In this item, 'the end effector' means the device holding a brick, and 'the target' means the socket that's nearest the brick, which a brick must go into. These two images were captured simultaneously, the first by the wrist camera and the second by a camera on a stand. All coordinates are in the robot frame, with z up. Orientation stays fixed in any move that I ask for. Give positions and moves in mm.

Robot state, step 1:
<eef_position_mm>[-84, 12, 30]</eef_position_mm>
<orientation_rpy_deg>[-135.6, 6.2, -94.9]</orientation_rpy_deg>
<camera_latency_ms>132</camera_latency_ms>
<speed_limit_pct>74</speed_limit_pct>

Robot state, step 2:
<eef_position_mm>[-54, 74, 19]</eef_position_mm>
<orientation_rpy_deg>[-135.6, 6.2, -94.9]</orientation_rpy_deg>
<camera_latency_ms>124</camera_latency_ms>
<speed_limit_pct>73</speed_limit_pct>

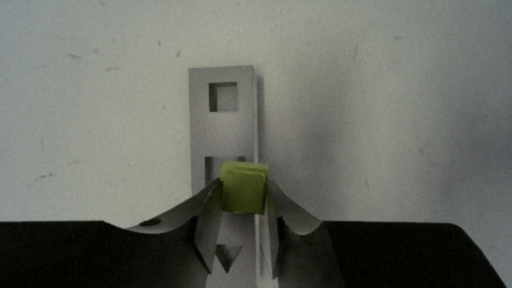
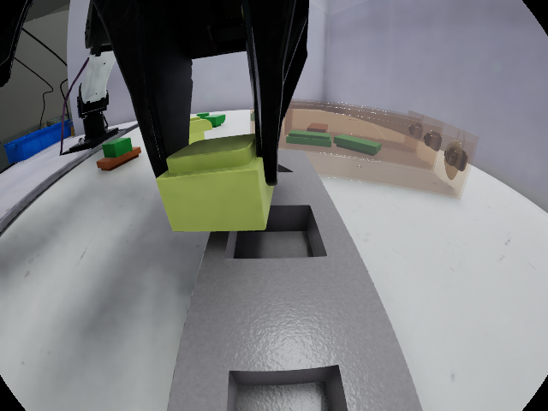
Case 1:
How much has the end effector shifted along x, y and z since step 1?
[30, 62, -11]
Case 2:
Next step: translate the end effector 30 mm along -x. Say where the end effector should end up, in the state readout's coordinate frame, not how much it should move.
[-84, 74, 19]
